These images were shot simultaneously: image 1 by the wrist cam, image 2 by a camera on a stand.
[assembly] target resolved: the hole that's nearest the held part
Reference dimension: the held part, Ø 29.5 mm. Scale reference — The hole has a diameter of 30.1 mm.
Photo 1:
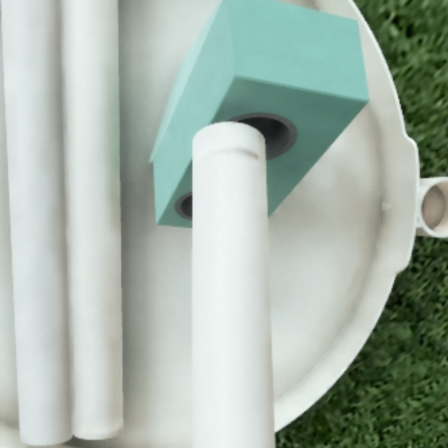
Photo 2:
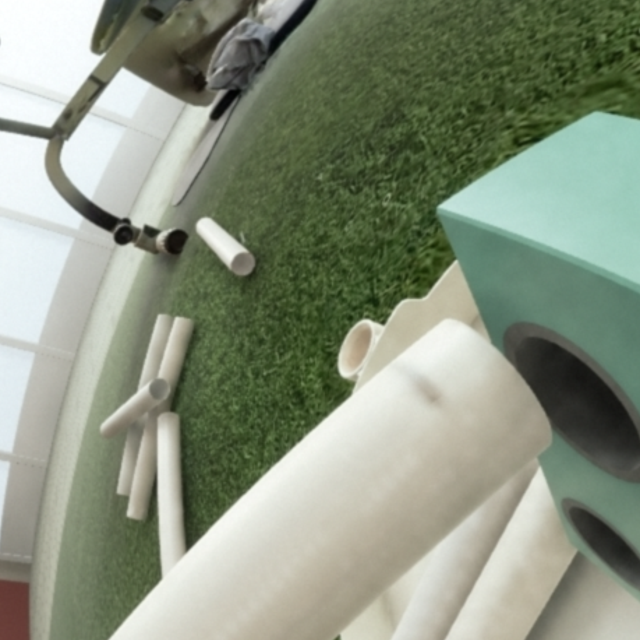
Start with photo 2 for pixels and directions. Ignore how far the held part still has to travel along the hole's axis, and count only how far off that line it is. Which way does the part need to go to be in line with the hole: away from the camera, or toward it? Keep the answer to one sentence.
It needs to go toward the camera.
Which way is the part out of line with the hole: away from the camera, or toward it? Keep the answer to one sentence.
It is out of line away from the camera.
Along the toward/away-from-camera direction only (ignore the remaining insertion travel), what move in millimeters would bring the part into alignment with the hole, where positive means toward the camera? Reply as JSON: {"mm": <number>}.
{"mm": 5.5}
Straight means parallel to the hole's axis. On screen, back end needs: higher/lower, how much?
Lower, 1.8°
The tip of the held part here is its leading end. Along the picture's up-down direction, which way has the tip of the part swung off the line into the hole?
Downward
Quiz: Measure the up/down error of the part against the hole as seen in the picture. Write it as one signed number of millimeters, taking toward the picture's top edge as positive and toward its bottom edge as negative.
+12.5 mm
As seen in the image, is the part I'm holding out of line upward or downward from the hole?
upward
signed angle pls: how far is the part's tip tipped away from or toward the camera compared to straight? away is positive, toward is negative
-2.8°
